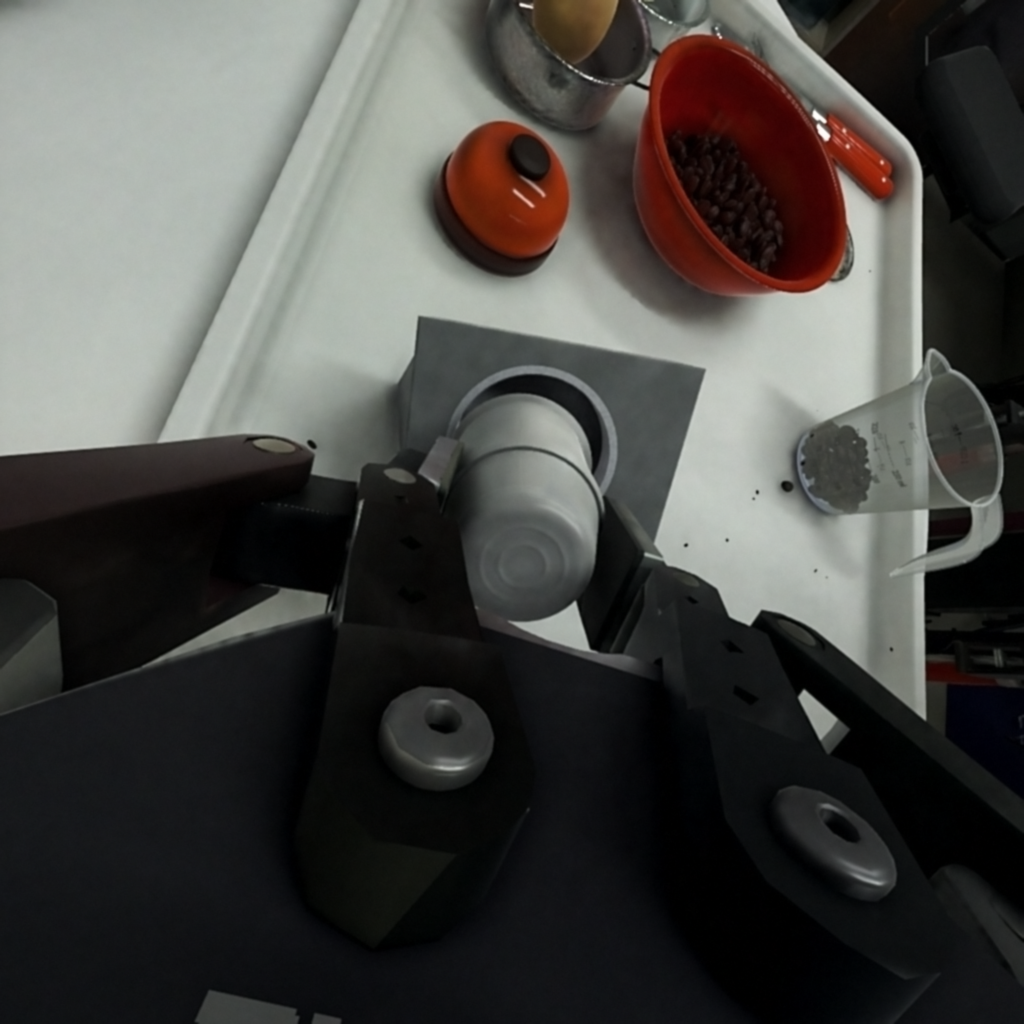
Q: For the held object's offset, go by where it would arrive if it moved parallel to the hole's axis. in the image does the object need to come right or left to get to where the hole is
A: right
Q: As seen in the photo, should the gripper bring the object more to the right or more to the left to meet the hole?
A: It should bring it more to the right.
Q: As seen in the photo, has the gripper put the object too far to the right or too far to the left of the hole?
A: It has put it too far to the left.
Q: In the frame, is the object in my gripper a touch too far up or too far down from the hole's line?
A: down
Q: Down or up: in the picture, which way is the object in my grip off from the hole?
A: down
